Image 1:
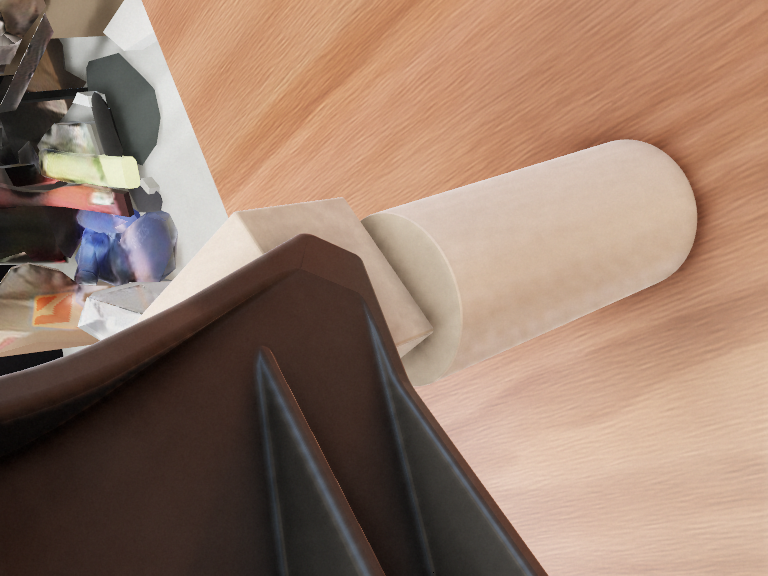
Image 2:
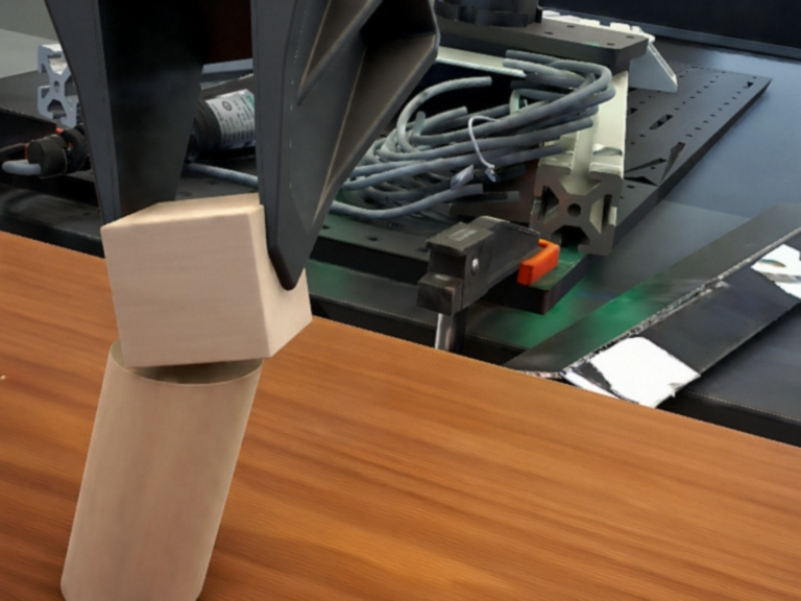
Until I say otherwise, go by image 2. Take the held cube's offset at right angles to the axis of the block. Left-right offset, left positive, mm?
-6.9 mm
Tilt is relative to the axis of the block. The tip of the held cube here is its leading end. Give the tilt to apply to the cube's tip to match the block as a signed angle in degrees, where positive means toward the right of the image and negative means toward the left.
-12.2°
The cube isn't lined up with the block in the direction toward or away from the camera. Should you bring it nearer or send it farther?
Farther
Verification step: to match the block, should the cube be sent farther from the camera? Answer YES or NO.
YES
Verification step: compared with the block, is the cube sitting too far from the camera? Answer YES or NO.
NO
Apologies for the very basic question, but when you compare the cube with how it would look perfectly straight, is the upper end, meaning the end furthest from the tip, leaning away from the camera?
Yes
